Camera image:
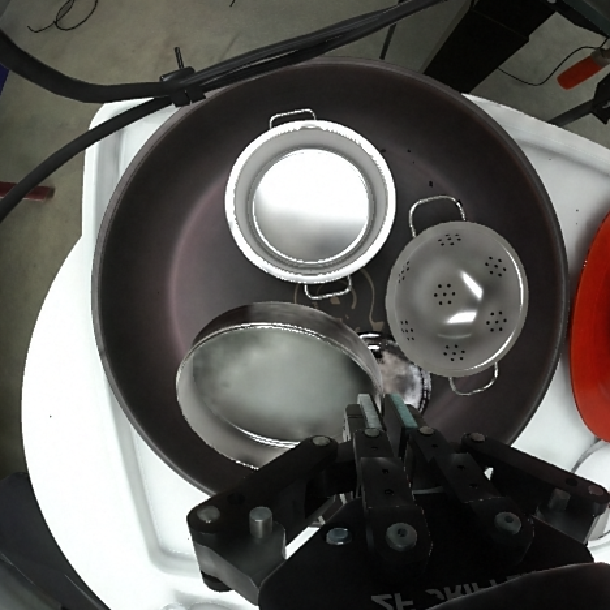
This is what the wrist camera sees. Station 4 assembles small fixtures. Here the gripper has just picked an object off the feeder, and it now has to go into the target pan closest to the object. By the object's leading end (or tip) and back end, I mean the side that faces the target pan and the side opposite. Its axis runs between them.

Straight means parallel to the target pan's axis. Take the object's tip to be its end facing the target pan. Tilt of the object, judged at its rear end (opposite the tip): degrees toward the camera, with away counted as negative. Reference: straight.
-20°
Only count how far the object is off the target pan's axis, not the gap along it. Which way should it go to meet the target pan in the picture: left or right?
Right
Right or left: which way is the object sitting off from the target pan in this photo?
left
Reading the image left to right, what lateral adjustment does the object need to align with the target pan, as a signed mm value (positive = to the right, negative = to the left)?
+29.4 mm
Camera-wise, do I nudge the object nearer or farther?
nearer
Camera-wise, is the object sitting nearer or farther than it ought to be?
farther
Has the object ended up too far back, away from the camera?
Yes
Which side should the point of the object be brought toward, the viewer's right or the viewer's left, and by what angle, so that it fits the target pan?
The viewer's left, 4°
